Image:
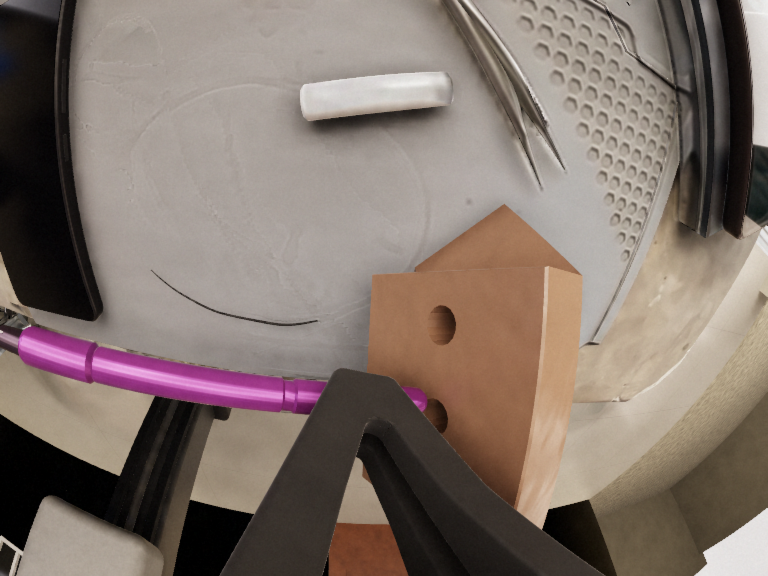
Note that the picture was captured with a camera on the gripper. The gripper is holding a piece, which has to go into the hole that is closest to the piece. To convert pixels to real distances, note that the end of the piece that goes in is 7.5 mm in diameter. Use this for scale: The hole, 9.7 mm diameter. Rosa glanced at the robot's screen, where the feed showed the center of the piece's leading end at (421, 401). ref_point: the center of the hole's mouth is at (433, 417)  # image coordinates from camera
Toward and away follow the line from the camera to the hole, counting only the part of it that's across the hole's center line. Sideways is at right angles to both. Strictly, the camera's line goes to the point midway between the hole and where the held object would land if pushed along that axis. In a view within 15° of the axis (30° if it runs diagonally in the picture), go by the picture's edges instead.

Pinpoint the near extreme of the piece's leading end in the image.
(429, 399)
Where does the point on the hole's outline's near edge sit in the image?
(447, 414)
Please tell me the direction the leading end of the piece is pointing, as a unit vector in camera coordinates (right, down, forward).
[0.89, 0.17, 0.42]
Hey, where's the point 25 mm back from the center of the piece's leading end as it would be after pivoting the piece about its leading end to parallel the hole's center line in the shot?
(330, 417)
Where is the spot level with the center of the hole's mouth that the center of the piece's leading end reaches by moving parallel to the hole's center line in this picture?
(430, 400)
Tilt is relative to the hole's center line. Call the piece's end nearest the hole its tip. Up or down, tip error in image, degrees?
Down 10°
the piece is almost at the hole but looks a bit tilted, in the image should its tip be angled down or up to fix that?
its tip should be angled up.
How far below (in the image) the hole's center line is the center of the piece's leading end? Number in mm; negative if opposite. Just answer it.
-4.5
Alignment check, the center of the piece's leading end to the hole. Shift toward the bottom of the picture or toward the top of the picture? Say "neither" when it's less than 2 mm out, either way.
down
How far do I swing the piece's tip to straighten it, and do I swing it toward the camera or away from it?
7°, away from the camera
